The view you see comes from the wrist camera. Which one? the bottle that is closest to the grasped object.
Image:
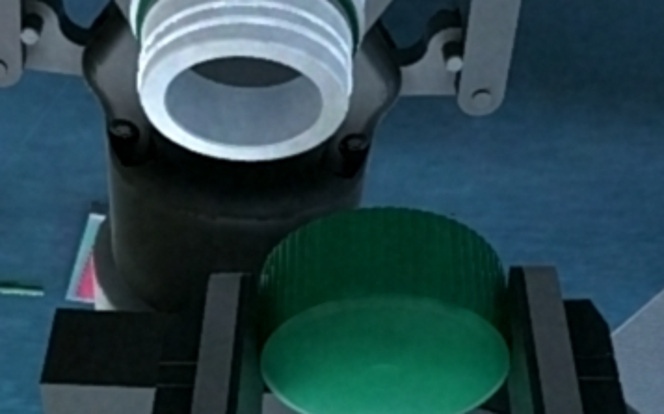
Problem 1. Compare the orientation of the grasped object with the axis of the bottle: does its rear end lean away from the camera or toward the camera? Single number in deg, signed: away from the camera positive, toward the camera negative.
-13

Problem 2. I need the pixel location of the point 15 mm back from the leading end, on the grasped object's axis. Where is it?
(383, 360)

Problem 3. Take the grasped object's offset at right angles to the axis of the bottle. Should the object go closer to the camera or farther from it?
Closer

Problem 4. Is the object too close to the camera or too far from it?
Too far

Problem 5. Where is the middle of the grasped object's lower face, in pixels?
(381, 287)

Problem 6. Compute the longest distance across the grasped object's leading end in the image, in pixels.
245 px

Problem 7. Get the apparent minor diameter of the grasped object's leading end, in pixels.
149 px

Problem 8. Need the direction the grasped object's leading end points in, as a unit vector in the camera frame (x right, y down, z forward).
[0.03, -0.78, 0.63]

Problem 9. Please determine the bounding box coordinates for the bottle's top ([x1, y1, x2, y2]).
[138, 39, 348, 161]

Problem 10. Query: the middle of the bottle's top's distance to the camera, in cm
16.4 cm

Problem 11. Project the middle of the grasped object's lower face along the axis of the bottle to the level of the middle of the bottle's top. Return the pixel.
(378, 172)

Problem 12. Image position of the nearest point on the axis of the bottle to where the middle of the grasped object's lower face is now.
(238, 231)

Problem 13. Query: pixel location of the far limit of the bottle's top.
(250, 162)

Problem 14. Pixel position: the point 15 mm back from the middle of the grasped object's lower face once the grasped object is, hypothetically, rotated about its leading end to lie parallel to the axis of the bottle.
(383, 370)

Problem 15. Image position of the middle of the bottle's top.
(244, 106)

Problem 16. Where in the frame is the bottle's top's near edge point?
(237, 38)
